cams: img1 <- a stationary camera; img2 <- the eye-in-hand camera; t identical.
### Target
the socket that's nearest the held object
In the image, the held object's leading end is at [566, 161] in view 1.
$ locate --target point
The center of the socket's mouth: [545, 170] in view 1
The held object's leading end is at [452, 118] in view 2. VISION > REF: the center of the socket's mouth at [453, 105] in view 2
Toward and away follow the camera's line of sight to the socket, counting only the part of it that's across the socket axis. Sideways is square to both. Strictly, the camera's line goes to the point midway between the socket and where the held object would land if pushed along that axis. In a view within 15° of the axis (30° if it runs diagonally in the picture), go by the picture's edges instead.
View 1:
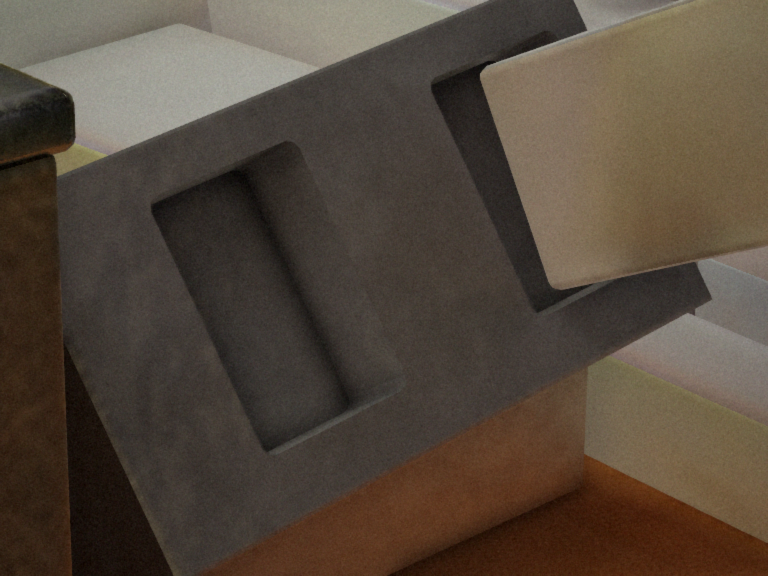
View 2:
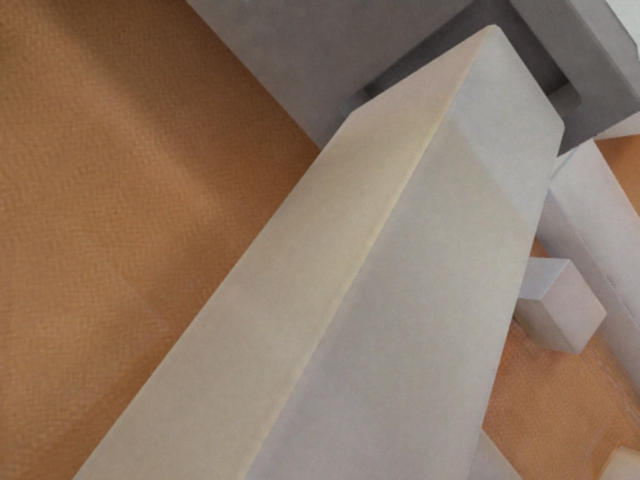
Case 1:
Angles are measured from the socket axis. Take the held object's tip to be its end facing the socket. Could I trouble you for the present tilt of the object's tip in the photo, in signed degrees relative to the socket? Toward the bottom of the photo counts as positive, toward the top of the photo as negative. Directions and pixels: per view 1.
-6°
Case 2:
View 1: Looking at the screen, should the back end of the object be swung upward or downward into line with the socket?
upward
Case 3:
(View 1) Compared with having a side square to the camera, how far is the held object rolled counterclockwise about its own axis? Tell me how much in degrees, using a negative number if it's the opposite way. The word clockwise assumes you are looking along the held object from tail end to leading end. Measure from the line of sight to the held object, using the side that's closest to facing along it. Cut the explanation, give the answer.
4
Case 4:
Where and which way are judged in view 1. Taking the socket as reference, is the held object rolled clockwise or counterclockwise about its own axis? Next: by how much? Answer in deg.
Clockwise, 3°
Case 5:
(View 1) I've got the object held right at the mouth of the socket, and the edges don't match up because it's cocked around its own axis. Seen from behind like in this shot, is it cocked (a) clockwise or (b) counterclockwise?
a
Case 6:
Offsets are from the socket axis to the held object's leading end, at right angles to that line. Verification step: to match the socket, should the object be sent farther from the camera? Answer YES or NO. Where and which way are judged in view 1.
NO
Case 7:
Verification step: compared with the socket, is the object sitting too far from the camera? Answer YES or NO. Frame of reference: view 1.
YES
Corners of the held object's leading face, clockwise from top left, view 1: [473, 71], [583, 33], [655, 247], [548, 293]
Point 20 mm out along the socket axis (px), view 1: [608, 141]
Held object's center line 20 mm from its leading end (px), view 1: [633, 142]
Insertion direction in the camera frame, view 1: [-0.55, 0.24, 0.80]
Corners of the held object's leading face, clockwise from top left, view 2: [349, 112], [496, 18], [568, 124], [416, 198]
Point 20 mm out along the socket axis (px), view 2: [440, 143]
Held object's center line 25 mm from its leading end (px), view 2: [423, 173]
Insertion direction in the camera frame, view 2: [0.30, -0.57, 0.77]
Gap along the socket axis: 5.7 mm
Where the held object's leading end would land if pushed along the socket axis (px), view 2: [455, 108]
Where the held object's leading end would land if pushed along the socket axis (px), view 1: [548, 169]
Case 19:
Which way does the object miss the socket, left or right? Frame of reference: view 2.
right
